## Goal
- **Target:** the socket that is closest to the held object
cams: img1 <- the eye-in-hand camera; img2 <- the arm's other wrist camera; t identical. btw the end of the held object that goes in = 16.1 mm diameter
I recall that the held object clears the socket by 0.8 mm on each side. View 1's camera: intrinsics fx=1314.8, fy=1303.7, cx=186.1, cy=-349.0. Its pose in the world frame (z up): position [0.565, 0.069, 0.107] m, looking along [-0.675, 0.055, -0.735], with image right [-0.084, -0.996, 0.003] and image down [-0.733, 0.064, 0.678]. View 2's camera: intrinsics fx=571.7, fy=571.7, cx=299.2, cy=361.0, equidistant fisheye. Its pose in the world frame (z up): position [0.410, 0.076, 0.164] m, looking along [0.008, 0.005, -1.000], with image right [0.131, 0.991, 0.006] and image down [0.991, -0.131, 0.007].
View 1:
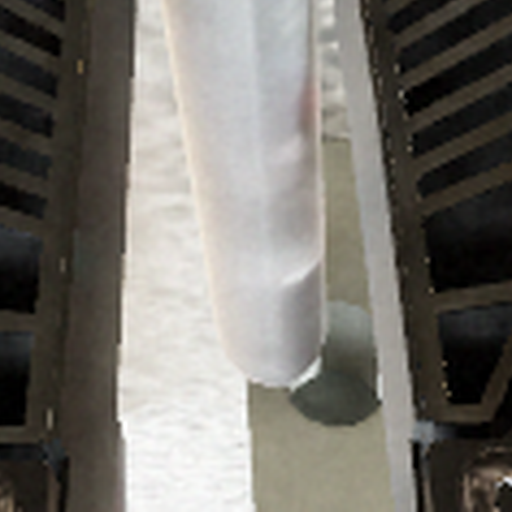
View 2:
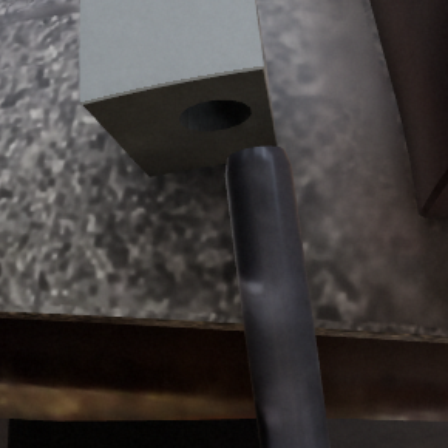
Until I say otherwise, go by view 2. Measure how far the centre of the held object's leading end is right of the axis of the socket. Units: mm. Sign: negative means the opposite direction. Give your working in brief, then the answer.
Leading end at [256, 154], socket at [215, 116]
Gap along the axis ≈ 11.9 mm
Pushed straight in, it lands at [250, 110]
Its miss has a component of 36.1 px right
Scale that way ≈ 4.12 px/mm
Offset = 36.1 / 4.12 = 8.8 mm
=> 8.8
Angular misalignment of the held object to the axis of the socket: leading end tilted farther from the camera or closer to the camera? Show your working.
If it were straight, the held object would be seen about 69° from end-on
It's seen about 74° from end-on
Its rear end leans 74 - 69 = 5° farther from the camera, so its leading end points closer to the camera
=> Closer
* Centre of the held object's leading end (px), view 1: [273, 336]
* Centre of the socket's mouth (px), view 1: [334, 361]
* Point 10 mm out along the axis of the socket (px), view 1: [333, 336]
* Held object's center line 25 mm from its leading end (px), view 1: [264, 251]
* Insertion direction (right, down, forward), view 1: [0.09, 0.73, 0.68]
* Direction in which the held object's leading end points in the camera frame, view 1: [0.09, 0.78, 0.62]
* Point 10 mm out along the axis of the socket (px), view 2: [219, 153]
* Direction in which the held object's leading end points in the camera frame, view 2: [-0.13, -0.99, -0.08]
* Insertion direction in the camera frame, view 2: [-0.13, -0.99, -0.01]
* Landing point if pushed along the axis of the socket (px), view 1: [276, 365]
